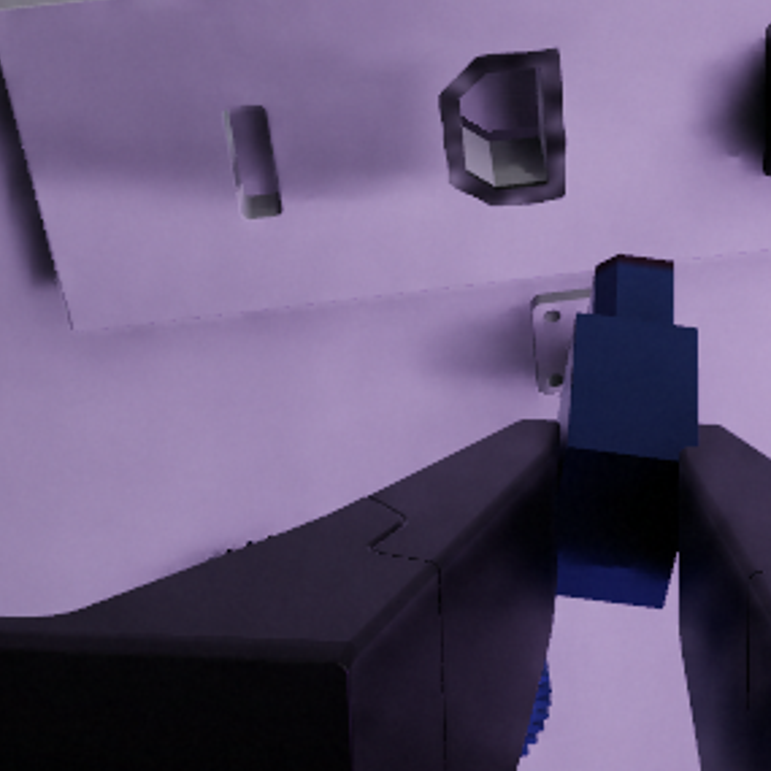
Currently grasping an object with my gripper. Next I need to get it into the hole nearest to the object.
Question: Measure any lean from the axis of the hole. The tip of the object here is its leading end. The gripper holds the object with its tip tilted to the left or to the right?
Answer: The tip is tilted to the right.
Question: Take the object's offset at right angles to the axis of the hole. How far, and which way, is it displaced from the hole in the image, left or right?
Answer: 9.5 mm right
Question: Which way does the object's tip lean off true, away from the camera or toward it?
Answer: Away
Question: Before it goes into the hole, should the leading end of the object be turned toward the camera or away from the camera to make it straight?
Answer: toward
